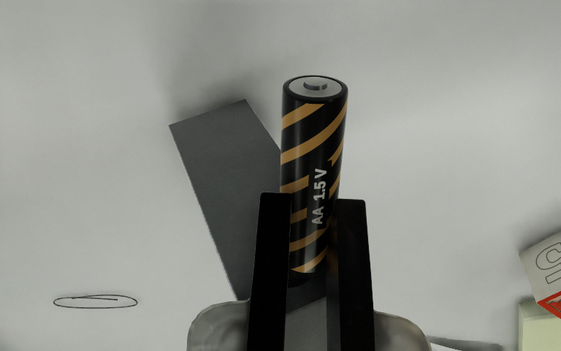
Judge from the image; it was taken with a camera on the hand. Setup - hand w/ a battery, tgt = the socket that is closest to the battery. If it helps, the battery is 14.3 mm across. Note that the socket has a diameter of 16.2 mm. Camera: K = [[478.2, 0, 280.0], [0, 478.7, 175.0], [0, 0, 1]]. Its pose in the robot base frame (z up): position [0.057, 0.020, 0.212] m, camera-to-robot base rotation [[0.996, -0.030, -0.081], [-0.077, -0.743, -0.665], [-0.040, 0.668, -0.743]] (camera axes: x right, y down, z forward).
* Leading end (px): [305, 256]
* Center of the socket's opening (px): [289, 263]
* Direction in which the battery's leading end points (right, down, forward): [-0.01, 0.84, 0.55]
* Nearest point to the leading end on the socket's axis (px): [288, 256]
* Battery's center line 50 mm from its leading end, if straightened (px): [277, 99]
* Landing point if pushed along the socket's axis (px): [306, 263]
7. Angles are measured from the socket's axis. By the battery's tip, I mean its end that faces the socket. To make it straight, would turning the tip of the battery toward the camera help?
No
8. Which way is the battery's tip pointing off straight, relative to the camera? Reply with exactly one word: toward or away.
toward
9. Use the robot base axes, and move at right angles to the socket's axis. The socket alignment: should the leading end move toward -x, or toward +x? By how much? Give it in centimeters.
-x, 0.47 cm
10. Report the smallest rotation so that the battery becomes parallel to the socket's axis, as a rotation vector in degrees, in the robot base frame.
[9, 1, 9]
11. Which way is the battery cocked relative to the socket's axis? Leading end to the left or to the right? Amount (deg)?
Left, 10°
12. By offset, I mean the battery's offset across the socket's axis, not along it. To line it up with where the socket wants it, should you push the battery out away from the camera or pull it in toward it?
Push out
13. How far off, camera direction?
1.2 mm too close to the camera.
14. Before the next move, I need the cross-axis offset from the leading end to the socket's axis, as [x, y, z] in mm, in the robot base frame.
[-4.7, -0.3, -0.4]
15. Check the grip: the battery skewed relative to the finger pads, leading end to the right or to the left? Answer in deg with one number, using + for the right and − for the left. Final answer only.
2
